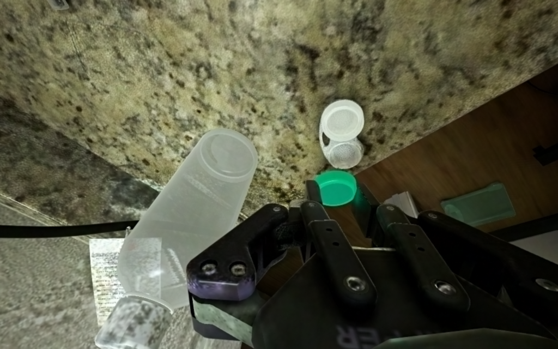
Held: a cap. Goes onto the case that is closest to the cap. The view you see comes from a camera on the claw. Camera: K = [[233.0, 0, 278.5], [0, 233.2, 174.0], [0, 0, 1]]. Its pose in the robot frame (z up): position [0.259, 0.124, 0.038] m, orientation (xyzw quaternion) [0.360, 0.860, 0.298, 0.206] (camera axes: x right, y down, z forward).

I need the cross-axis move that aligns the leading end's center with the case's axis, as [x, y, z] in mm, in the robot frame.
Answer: [-5.9, 8.9, 0.0]
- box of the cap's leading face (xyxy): [311, 170, 356, 197]
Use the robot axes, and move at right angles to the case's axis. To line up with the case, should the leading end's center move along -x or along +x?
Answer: -x
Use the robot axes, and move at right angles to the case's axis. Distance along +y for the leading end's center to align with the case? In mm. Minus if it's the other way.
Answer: +8.9
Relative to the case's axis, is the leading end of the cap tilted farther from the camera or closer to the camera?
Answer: closer
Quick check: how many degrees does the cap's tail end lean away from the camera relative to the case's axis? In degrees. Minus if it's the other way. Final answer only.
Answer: +8
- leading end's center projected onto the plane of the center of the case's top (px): (332, 154)
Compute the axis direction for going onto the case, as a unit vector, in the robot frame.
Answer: [0.00, 0.00, -1.00]
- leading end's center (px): (333, 184)
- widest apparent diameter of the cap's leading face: 44 px
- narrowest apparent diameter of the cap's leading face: 27 px
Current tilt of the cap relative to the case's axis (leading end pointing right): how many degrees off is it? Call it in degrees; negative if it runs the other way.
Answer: -4
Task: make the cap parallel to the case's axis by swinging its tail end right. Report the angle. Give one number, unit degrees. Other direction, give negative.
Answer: -4
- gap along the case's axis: 37.1 mm
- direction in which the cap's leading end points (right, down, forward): [0.05, -0.75, 0.66]
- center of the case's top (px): (344, 156)
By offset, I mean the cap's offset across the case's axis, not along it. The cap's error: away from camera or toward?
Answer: Toward the camera.
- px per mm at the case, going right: 1.2
